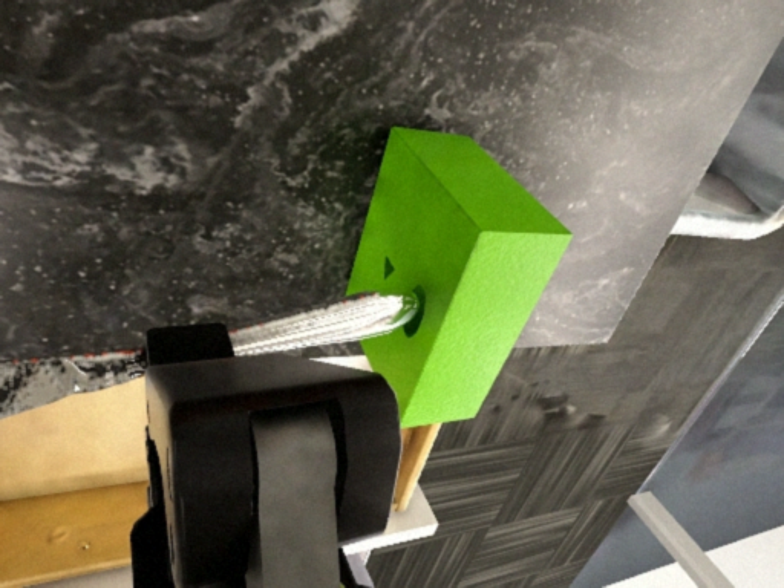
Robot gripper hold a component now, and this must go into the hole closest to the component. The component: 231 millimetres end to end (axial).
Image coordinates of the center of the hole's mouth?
(413, 312)

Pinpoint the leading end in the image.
(416, 305)

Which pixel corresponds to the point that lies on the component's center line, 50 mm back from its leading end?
(300, 326)

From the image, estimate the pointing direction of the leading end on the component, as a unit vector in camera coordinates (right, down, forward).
[0.81, -0.13, 0.57]

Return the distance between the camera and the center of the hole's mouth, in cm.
21.4 cm

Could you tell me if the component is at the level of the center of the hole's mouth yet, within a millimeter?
Yes

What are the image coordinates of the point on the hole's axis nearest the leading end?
(412, 312)

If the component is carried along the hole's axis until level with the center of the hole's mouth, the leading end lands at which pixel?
(417, 305)

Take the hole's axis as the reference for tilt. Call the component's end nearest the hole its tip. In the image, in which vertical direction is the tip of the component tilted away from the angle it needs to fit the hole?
Up

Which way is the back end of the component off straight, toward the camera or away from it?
Toward the camera, by 8°.

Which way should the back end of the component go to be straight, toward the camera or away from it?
Away from the camera, by 8°.

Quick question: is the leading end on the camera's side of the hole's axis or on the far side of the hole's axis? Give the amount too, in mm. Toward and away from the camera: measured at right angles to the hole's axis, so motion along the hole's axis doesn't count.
Camera's side, 3 mm

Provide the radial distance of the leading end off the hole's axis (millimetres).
4 mm
